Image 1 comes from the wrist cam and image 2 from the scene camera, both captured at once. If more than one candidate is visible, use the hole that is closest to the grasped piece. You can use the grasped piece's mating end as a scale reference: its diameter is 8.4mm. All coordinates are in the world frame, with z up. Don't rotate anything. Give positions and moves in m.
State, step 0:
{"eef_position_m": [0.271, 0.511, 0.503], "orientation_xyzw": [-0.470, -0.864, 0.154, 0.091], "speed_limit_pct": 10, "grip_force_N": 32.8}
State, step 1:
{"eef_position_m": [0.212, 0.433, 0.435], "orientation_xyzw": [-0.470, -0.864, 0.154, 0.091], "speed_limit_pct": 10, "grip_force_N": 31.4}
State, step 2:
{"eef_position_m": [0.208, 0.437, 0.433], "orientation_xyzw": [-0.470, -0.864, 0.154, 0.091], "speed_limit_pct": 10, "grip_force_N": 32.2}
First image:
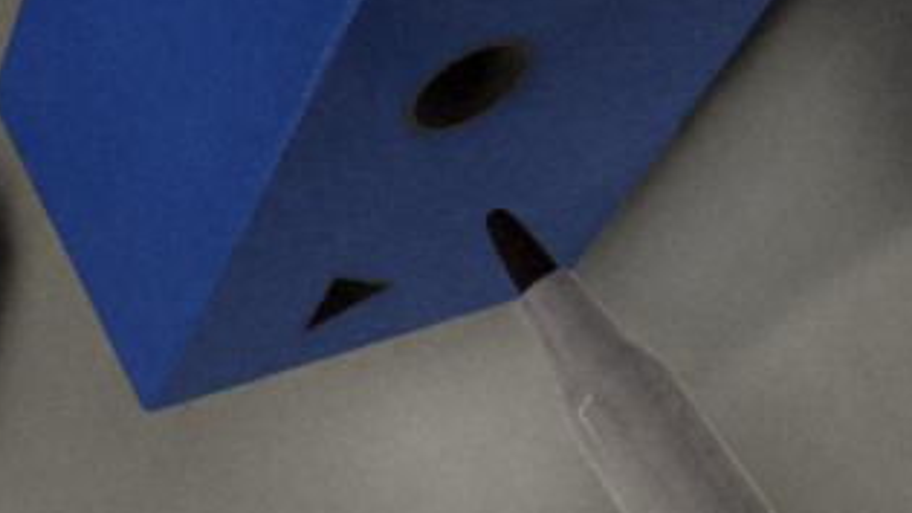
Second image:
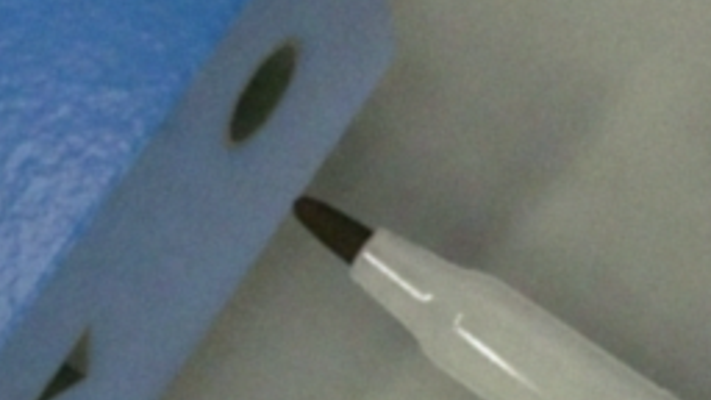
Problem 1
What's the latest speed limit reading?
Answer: 10%
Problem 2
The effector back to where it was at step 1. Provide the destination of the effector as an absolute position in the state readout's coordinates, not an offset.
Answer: [0.212, 0.433, 0.435]
